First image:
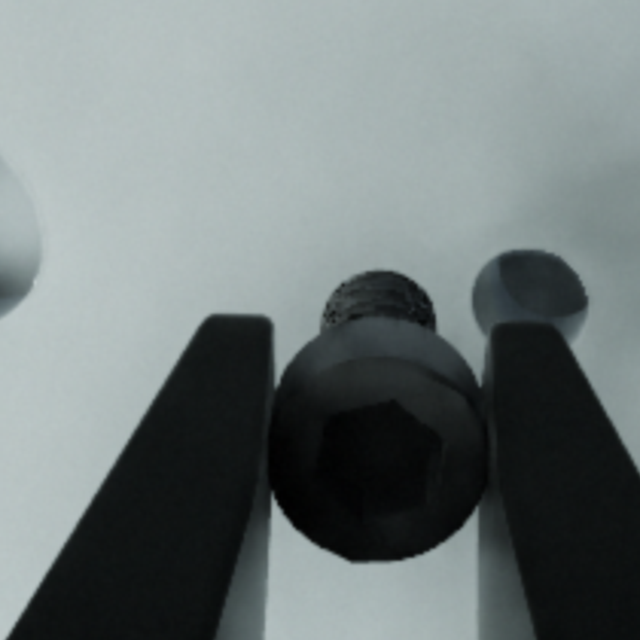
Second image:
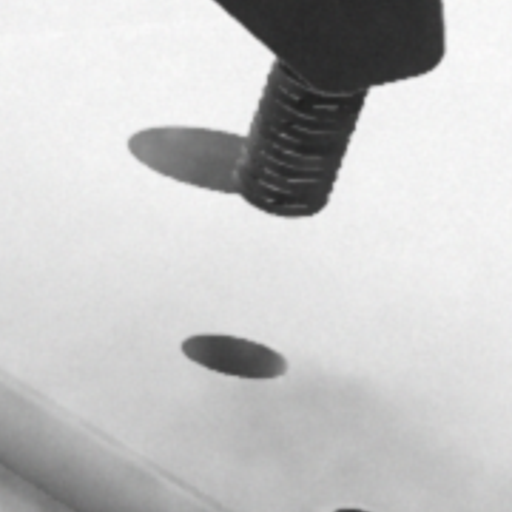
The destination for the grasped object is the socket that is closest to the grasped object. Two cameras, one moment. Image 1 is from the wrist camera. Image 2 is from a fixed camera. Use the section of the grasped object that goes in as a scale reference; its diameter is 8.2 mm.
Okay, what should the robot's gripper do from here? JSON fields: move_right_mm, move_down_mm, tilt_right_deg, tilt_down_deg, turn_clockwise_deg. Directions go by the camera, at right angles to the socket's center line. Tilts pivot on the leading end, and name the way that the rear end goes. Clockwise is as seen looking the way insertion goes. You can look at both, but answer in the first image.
{"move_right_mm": 8.8, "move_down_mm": 2.0, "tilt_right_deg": -15, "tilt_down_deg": 4, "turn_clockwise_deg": 0}
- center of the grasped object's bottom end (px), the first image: [378, 323]
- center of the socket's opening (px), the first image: [529, 304]
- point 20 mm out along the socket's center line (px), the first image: [472, 404]
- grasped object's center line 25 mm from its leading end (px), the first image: [378, 443]
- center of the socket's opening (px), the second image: [235, 355]
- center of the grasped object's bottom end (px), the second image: [279, 190]
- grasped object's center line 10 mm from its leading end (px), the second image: [314, 95]
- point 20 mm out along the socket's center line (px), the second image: [284, 130]
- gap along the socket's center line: 12 mm
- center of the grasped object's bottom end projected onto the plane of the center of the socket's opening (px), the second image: [251, 320]
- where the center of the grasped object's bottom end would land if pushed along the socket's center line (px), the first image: [419, 271]

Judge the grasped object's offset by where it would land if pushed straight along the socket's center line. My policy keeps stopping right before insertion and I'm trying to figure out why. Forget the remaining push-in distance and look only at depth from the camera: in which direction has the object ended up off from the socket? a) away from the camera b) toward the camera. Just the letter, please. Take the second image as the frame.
a

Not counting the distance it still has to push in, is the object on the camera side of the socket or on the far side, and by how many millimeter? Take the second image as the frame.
On the far side, 9 mm.
